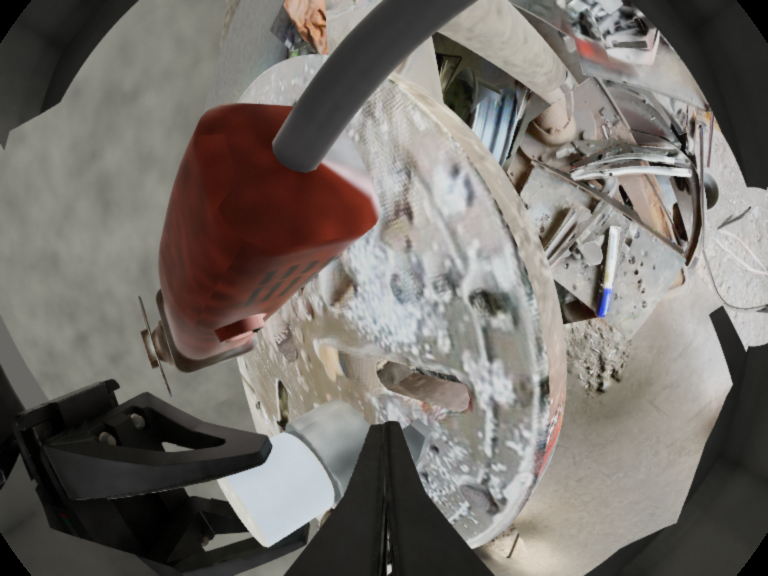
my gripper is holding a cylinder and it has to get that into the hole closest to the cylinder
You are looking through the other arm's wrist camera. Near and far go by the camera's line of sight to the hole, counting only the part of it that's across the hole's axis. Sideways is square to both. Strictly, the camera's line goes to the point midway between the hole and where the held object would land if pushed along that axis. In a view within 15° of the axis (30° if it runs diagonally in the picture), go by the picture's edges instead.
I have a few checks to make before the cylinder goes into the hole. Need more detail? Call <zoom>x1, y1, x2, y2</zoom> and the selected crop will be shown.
<zoom>180, 350, 380, 550</zoom>
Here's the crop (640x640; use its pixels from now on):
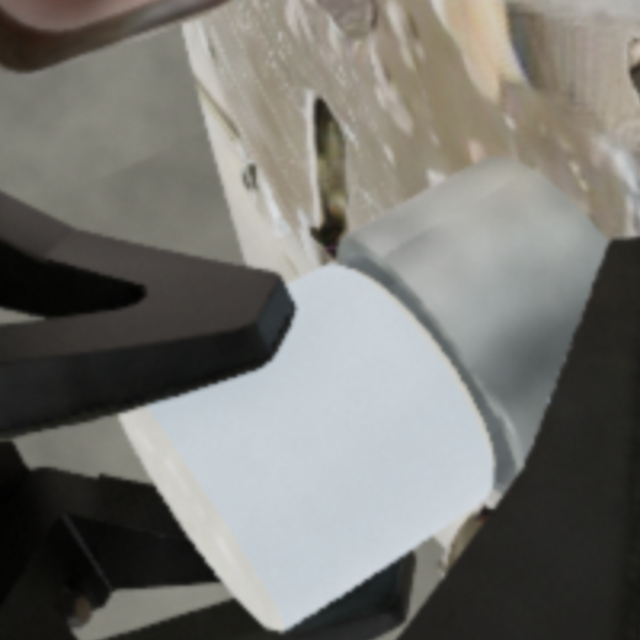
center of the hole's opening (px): [425, 372]
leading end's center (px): [406, 380]
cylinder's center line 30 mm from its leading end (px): [198, 499]
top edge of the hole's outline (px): [347, 256]
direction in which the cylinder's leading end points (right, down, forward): [0.65, -0.19, 0.73]
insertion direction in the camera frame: [0.71, -0.28, 0.65]
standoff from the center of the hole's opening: 2.7 mm
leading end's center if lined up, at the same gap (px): [407, 383]
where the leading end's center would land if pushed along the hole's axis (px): [424, 369]
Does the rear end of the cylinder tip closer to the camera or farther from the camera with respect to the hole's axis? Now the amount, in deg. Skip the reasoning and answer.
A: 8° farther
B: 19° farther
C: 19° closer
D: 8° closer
D
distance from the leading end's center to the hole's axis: 0.6 mm
